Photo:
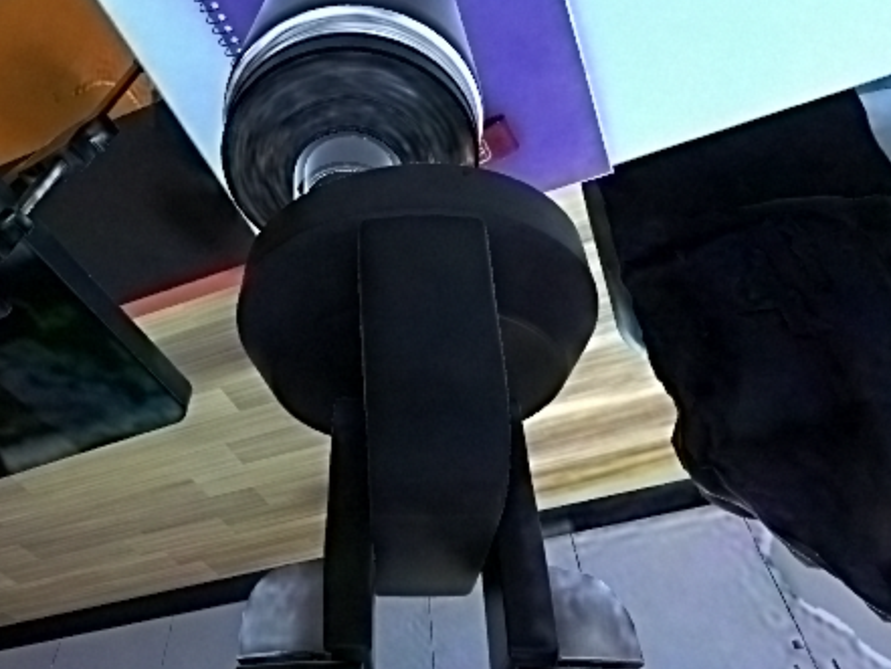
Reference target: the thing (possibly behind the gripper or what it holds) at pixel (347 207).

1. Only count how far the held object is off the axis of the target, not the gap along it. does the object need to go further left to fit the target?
yes
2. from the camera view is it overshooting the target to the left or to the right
to the right
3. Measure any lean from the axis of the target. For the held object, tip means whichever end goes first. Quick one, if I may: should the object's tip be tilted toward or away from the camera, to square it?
Away
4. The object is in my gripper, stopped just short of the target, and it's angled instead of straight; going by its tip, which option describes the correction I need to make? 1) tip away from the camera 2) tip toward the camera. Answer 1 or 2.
1
